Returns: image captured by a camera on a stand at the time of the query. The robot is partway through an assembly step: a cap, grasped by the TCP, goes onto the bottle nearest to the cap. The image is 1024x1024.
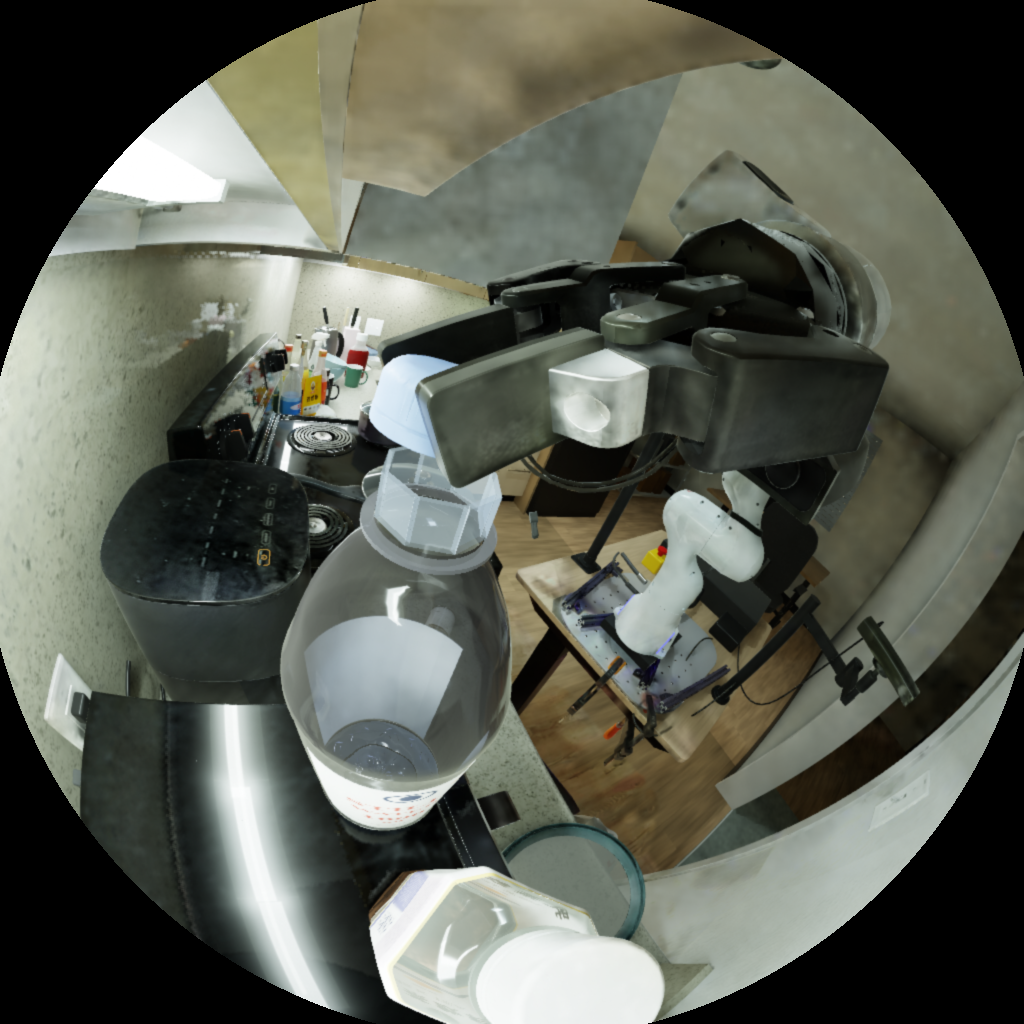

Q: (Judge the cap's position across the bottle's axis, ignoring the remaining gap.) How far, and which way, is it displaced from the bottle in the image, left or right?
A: 4.3 mm left
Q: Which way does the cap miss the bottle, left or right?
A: left
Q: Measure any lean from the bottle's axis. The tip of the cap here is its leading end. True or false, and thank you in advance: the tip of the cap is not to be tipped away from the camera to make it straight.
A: False
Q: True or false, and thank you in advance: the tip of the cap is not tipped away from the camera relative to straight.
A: True
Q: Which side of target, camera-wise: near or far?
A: Far.
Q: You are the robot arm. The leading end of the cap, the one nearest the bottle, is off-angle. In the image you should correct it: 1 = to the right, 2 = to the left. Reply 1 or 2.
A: 1
